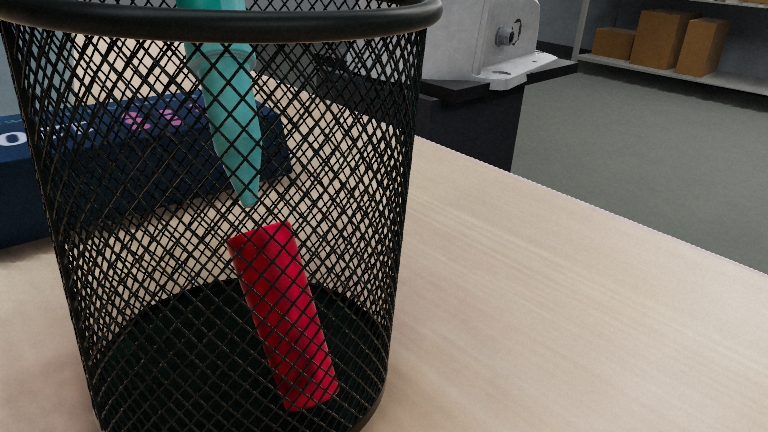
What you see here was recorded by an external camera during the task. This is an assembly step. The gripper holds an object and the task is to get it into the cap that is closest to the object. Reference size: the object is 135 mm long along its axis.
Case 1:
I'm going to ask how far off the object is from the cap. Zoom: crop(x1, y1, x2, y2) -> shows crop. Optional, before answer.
crop(180, 120, 320, 260)
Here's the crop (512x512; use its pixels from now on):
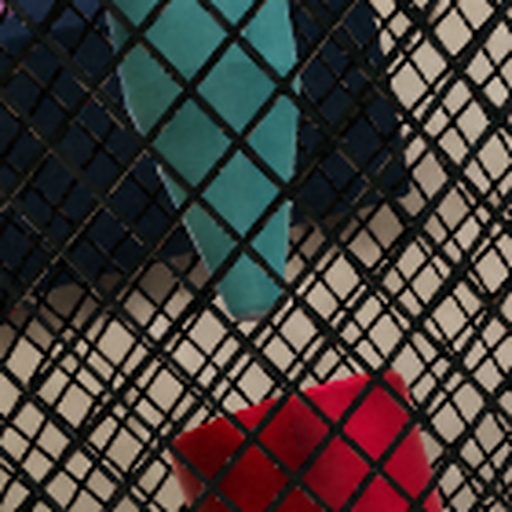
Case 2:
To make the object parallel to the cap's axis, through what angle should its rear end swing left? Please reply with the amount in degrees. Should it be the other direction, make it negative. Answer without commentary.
7
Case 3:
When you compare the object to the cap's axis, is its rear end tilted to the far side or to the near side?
Far side
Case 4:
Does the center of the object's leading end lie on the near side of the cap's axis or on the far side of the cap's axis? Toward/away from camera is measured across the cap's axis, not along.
Near side
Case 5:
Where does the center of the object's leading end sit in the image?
(258, 317)
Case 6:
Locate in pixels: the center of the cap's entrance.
(284, 406)
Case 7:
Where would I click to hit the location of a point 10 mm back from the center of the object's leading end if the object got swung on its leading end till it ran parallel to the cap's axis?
(208, 168)
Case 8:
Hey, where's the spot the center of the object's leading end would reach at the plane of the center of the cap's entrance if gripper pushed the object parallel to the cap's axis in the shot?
(281, 390)
